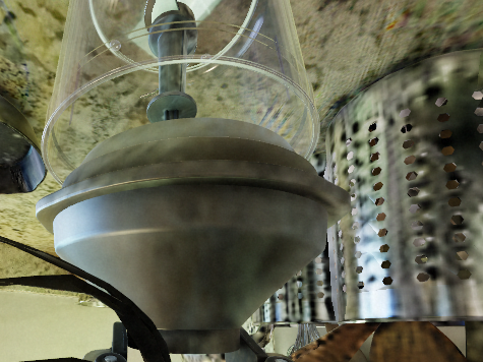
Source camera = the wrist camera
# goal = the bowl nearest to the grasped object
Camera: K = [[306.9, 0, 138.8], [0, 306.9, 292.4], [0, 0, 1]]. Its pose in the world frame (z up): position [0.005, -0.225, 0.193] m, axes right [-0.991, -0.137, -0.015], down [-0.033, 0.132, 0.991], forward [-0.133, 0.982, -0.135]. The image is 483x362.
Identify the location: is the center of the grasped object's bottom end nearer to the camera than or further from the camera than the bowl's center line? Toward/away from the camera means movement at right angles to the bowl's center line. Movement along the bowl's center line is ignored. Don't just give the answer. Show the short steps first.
Leading end at (183, 178), bowl at (173, 168)
Gap along the axis ≈ 8.9 mm
Pushed straight in, it lands at (183, 161)
Its miss has a component of 6.2 px nearer to the camera
Scale that way ≈ 1.03 px/mm
Offset = 6.2 / 1.03 = 6.0 mm
Final answer: Nearer

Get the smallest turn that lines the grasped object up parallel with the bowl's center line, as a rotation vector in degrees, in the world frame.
[5, 1, 0]

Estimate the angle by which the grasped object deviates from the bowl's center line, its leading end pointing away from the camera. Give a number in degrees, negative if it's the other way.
-5

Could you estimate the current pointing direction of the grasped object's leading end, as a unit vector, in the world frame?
[0.02, -0.09, -1.00]

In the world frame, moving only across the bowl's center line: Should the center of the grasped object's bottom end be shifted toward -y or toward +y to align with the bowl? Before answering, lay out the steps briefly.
Move to the right ≈ -5.2 mm, along [-0.97, -0.26, 0.00]
Move further from the camera ≈ 6.0 mm, along [-0.26, 0.97, 0.00]
y: -5.2 × -0.26 + 6.0 × 0.97 = 7.2 mm
Final answer: +y

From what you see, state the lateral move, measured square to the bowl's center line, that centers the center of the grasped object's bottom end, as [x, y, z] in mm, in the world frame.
[3.5, 7.2, 0.0]

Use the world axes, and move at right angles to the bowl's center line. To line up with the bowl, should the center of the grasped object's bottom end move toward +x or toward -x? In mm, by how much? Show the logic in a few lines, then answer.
Move to the right ≈ -5.2 mm, along [-0.97, -0.26, 0.00]
Move further from the camera ≈ 6.0 mm, along [-0.26, 0.97, 0.00]
x: -5.2 × -0.97 + 6.0 × -0.26 = 3.5 mm
Final answer: +x, 3.5 mm
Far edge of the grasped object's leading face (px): (182, 209)
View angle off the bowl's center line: 60°
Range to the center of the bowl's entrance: 17.9 cm
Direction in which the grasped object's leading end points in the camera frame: [0.01, -1.00, 0.04]
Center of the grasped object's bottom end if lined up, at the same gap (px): (173, 184)
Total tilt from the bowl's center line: 5°
